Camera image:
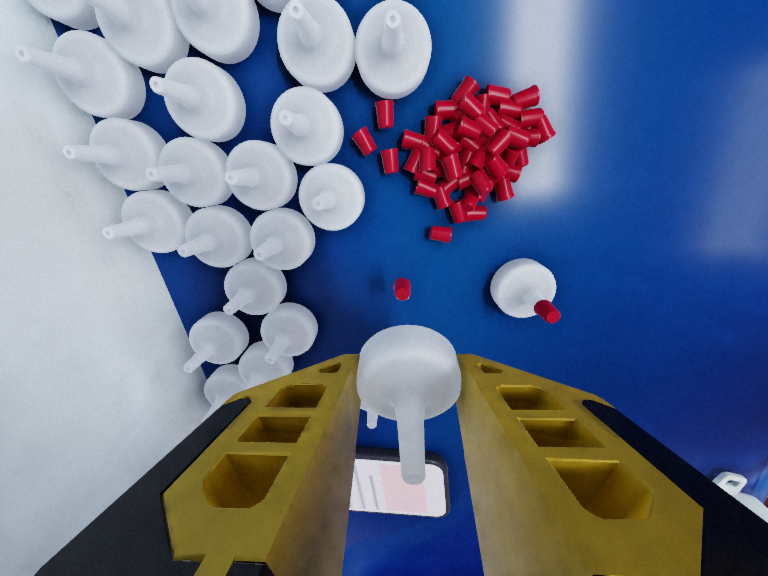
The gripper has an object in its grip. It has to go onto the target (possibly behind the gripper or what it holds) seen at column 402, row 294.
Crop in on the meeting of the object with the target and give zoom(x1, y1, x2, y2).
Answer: zoom(290, 220, 500, 430)
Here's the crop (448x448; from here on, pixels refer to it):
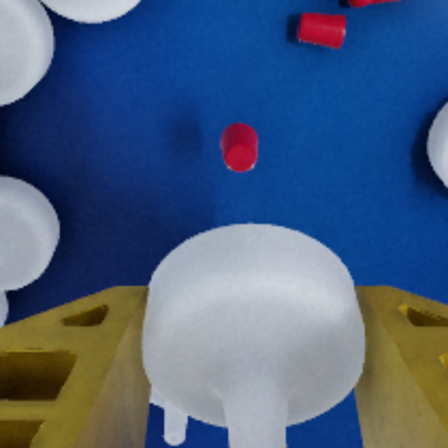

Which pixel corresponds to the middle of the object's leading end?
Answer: (250, 304)

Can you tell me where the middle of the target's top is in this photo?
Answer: (240, 158)

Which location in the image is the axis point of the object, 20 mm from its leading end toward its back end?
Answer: (256, 419)

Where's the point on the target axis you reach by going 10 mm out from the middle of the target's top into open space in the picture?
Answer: (241, 179)

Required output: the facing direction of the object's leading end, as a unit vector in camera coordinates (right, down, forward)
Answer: [0.03, -0.51, 0.86]

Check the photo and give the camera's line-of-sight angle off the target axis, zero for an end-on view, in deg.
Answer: 23°

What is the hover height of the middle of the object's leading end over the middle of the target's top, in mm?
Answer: 39.1 mm

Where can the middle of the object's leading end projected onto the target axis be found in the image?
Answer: (246, 260)

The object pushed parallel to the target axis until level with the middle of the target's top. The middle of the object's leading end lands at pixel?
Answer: (242, 192)

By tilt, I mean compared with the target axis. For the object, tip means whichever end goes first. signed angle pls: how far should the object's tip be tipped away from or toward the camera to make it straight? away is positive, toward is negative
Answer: +9°

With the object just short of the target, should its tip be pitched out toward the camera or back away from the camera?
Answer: Back away from the camera

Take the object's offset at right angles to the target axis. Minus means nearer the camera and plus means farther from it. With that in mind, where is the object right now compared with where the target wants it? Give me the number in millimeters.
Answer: +8.0 mm
